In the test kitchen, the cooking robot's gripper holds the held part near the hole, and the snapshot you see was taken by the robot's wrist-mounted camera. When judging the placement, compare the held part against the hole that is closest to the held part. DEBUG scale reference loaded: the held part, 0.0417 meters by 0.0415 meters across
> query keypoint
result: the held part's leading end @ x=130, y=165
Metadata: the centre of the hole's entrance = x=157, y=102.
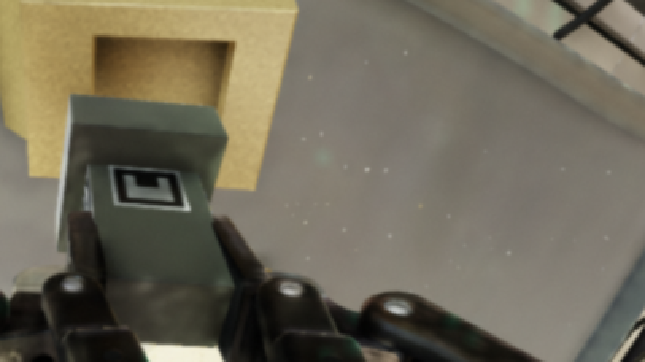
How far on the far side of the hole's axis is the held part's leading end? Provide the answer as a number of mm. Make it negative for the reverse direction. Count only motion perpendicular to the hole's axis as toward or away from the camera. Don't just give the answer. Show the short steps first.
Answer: Leading end at x=130, y=165, hole at x=157, y=102
Gap along the axis ≈ 35.5 mm
Pushed straight in, it lands at x=135, y=104
Its miss has a component of 2.6 px to the far side
Scale that way ≈ 2.69 px/mm
Offset = 2.6 / 2.69 = 1.0 mm
Answer: 1.0
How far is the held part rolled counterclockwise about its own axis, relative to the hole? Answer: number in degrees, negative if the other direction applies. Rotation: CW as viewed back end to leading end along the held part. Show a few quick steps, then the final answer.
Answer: Across its leading end, its midline runs from x=62, y=159 to x=198, y=170
Matched to the hole, that would run from x=61, y=166 to x=199, y=163
So it's rolled about 6° clockwise
Answer: -6
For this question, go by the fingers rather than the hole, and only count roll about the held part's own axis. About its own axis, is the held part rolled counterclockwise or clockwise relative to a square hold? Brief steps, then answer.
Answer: Across its leading end, its midline runs from x=62, y=159 to x=198, y=170
Square in the fingers, that would run from x=61, y=162 to x=199, y=167
So it's rolled about 3° clockwise
Answer: clockwise
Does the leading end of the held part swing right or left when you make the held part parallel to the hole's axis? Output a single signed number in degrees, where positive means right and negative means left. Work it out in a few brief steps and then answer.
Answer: Leading end at x=130, y=165
50 mm back along its center line: x=151, y=267
If it were straight, that would be at x=121, y=280
The difference has a component of 28.9 px right
At about 4.11 px/mm, that's 28.9 / 4.11 = 7.0 mm
Its back end leans asin(7.0 / 50) = 8° that way, so its leading end points left
Answer: 8
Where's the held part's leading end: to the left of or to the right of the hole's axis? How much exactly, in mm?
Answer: left, 7.1 mm
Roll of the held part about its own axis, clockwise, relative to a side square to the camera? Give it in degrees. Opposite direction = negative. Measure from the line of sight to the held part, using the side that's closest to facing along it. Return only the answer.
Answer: 20
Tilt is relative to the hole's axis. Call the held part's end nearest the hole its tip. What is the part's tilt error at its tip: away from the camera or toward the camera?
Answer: The tip is off by 5° away from the camera.
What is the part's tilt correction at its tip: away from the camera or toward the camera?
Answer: The tip needs 5° toward the camera.
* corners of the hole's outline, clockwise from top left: x=92, y=34, x=236, y=40, x=214, y=162, x=89, y=155
